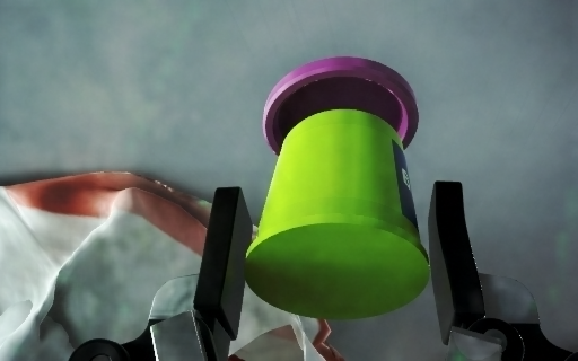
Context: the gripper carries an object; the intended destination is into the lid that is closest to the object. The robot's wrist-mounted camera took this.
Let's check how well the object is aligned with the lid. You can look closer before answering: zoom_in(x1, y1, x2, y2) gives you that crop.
zoom_in(170, 1, 530, 361)
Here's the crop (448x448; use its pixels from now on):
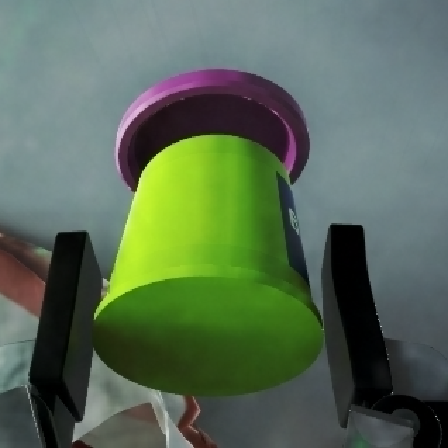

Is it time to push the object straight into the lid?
Yes. It's lined up and straight, so push it straight in.
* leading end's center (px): (213, 186)
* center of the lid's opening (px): (211, 158)
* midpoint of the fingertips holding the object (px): (205, 240)
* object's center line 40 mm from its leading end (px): (213, 316)
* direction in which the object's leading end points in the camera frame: [0.07, -0.73, 0.68]
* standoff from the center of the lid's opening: 10.6 mm
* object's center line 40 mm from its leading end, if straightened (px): (219, 317)
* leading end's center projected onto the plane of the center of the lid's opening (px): (212, 159)
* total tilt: 1.8°
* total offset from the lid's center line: 0.4 mm
